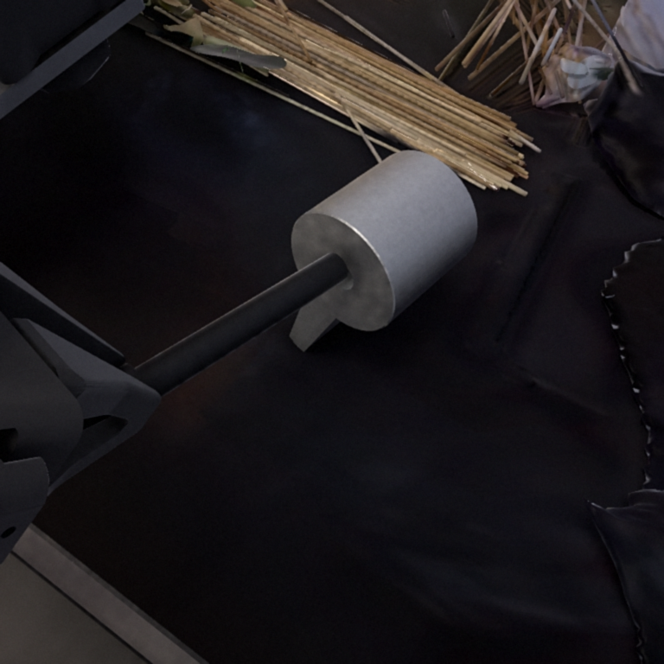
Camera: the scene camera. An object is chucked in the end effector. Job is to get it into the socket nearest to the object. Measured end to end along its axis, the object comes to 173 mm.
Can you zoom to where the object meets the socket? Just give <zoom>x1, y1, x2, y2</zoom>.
<zoom>250, 220, 390, 360</zoom>
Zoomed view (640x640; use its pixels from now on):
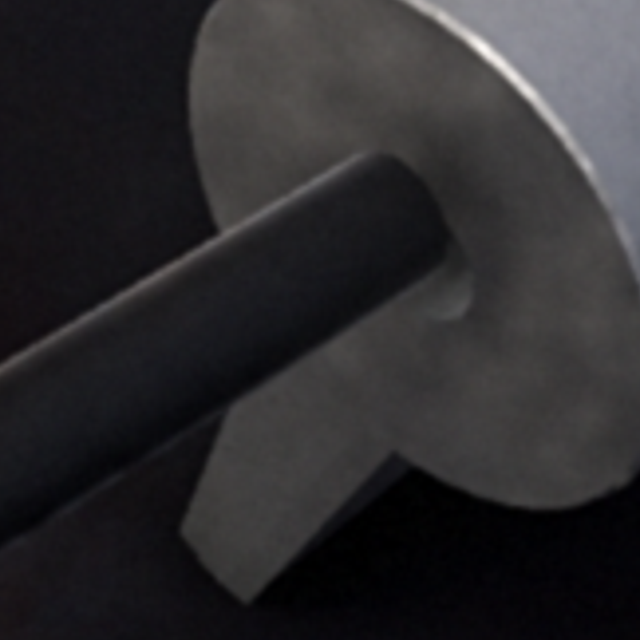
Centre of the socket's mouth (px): (411, 250)
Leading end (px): (396, 215)
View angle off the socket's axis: 57 degrees
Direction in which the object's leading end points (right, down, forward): [0.69, -0.47, 0.55]
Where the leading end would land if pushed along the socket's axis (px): (439, 182)
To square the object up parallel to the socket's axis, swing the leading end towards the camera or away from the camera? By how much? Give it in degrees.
4 degrees towards
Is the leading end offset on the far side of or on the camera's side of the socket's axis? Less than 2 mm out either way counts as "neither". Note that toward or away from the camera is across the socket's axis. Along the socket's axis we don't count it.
Camera's side
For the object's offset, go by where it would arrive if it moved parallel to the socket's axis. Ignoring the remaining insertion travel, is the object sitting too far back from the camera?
No.
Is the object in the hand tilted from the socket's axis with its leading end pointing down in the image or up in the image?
Down
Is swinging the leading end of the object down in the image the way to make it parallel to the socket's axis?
No
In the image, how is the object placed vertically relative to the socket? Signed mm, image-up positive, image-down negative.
+3 mm
